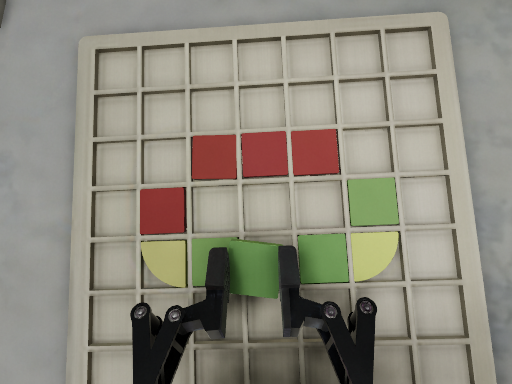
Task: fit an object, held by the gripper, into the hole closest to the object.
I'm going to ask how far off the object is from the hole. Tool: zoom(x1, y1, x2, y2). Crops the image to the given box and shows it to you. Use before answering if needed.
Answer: zoom(190, 200, 310, 320)
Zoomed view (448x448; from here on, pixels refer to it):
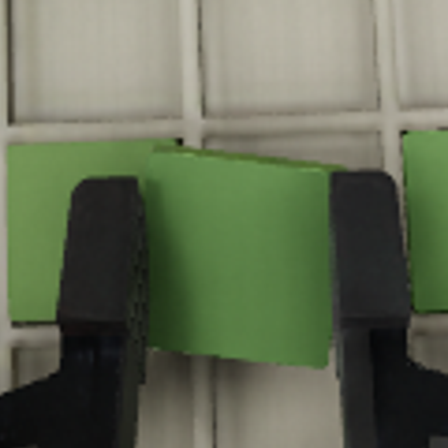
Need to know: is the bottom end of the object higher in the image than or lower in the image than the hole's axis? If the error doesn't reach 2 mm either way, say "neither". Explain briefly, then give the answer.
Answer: Leading end at [239, 250], hole at [295, 225]
Gap along the axis ≈ 17.8 mm
Pushed straight in, it lands at [246, 231]
Its miss has a component of 6.0 px down in the image
Scale that way ≈ 6.96 px/mm
Offset = 6.0 / 6.96 = 0.9 mm
Final answer: neither
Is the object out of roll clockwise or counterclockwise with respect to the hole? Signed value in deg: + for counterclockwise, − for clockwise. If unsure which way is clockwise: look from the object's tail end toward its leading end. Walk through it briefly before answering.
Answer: Across its leading end, its midline runs from [141, 239] to [338, 262]
Matched to the hole, that would run from [140, 254] to [339, 247]
So it's rolled about 9° clockwise
Final answer: -9
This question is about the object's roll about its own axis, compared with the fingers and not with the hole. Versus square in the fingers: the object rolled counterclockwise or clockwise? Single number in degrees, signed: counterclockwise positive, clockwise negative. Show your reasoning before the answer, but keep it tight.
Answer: Across its leading end, its midline runs from [141, 239] to [338, 262]
Square in the fingers, that would run from [140, 253] to [339, 248]
So it's rolled about 9° clockwise
Final answer: -9
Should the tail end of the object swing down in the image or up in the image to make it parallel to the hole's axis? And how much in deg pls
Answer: Unclear from this view: probably between 32° up and 1° down. A closer look or another angle would help.
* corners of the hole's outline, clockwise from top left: [201, 136], [382, 129], [392, 316], [208, 322]
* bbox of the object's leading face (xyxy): [131, 142, 350, 357]
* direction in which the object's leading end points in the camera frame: [0.03, -0.09, 1.00]
